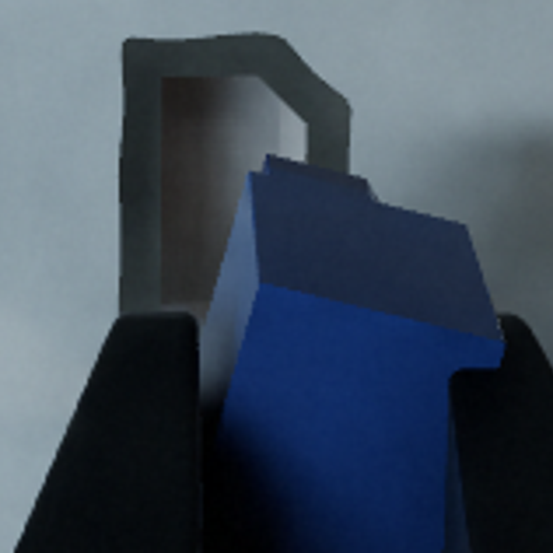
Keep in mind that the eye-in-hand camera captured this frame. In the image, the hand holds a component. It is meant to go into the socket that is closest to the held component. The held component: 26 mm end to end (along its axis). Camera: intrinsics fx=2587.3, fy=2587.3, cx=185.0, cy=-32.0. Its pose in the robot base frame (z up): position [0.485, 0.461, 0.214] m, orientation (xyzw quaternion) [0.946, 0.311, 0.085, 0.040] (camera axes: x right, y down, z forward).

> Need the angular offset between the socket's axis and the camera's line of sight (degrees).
16°
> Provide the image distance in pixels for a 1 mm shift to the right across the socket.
14.8
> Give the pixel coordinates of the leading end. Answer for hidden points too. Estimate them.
[296, 301]
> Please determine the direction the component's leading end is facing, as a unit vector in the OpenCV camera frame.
[0.00, -0.26, 0.97]
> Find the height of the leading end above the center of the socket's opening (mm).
24 mm
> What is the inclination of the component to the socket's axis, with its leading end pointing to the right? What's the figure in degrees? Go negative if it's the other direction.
8
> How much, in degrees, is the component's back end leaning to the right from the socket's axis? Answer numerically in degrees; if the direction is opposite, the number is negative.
-8
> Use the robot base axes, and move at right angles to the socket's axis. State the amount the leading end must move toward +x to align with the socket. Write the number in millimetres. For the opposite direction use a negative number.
0
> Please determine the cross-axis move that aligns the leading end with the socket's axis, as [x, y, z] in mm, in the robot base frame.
[0.1, 0.1, 0.0]
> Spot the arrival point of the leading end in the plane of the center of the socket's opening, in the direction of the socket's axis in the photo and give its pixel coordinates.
[232, 210]
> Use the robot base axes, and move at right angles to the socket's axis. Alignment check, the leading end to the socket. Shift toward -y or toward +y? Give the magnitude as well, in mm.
0 mm
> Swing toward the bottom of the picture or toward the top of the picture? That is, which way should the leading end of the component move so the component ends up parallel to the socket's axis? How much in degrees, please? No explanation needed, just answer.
Down, 7°
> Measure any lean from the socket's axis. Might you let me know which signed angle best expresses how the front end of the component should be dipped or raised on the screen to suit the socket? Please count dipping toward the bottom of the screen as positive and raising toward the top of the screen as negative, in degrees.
+7°
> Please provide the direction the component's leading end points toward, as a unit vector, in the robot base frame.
[0.03, 0.19, -0.98]
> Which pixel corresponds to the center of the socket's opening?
[234, 210]
